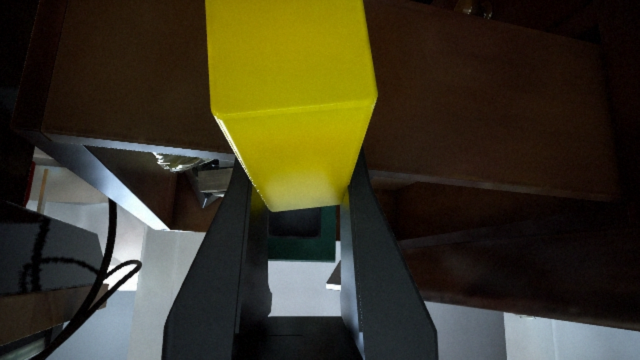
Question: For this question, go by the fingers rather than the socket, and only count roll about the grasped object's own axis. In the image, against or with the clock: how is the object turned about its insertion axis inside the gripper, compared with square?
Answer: against the clock
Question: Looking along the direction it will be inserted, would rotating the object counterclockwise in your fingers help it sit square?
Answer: No
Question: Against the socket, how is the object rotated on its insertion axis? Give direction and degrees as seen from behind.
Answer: Anticlockwise 8°
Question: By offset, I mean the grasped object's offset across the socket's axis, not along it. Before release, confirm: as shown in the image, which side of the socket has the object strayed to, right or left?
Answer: Right
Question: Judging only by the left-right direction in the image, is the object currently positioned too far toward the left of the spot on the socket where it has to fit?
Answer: No
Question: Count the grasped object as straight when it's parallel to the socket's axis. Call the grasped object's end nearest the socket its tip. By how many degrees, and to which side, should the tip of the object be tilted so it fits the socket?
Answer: 3° to the right
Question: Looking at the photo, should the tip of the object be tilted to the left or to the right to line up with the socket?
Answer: To the right.
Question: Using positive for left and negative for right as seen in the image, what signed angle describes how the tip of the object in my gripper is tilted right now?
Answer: 3°
